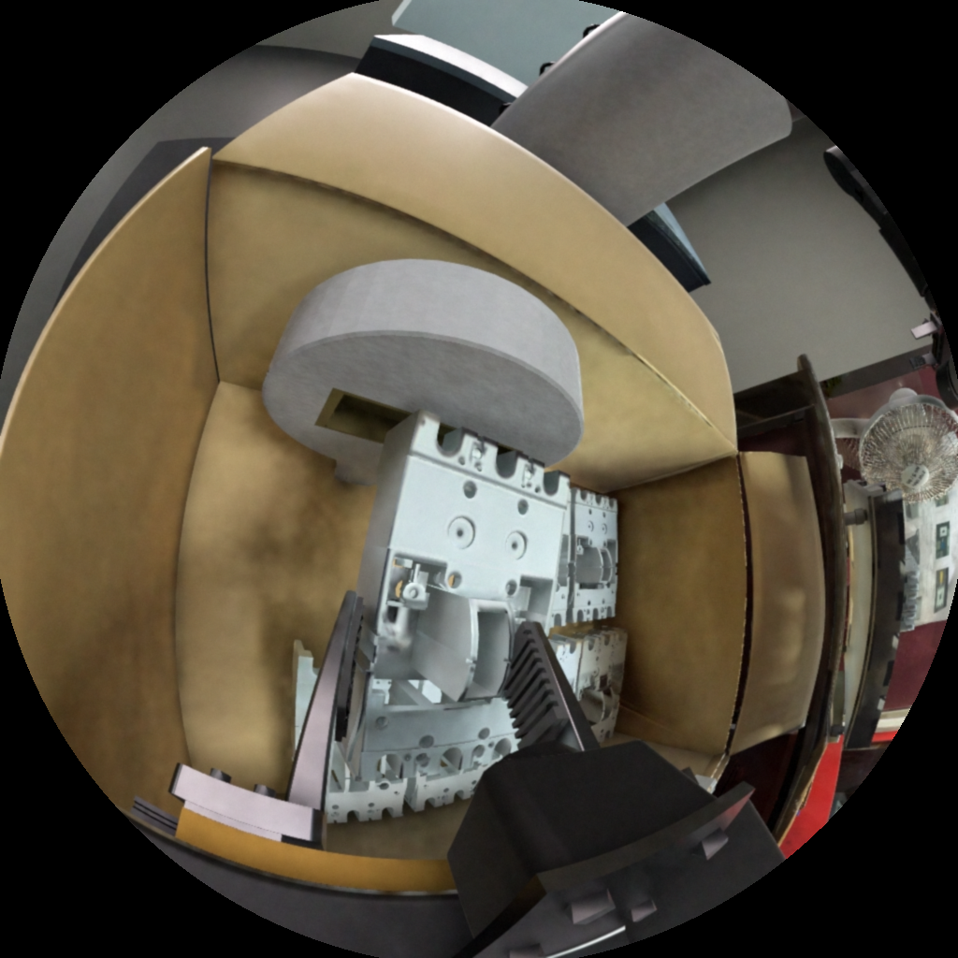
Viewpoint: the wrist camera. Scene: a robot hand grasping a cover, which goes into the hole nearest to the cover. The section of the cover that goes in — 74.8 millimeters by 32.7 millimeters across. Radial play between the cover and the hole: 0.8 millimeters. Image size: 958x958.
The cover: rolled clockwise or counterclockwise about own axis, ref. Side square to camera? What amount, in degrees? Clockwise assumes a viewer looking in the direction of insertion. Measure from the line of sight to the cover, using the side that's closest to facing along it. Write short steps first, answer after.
Across its leading end, its midline runs from (401, 421) to (544, 479)
Square to the camera, that would run from (396, 439) to (568, 469)
So it's rolled about 33° clockwise
So: 33° clockwise

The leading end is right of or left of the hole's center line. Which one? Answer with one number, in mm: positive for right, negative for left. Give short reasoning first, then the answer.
Leading end at (482, 453), hole at (419, 437)
Gap along the axis ≈ 5.3 mm
Pushed straight in, it lands at (483, 442)
Its miss has a component of 64.5 px right
Scale that way ≈ 2.36 px/mm
Offset = 64.5 / 2.36 = 27.3 mm
So: 27.3

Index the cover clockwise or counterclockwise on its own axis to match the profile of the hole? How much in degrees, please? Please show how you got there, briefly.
Across its leading end, its midline runs from (401, 421) to (544, 479)
Matched to the hole, that would run from (401, 421) to (543, 479)
So it's rolled about 1° counterclockwise
So: 1° clockwise

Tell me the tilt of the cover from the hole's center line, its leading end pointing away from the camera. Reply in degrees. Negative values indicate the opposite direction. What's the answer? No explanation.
-1

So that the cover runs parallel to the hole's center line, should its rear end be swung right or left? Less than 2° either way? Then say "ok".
Right

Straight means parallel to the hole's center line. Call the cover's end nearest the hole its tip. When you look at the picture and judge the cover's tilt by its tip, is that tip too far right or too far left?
The tip is too far right.

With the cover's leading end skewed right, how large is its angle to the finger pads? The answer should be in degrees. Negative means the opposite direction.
-1
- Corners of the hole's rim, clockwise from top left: (344, 393), (513, 450), (469, 466), (324, 426)
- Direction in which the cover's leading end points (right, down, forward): [0.17, -0.95, 0.26]
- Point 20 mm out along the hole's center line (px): (413, 482)
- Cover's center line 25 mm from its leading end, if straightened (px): (478, 512)
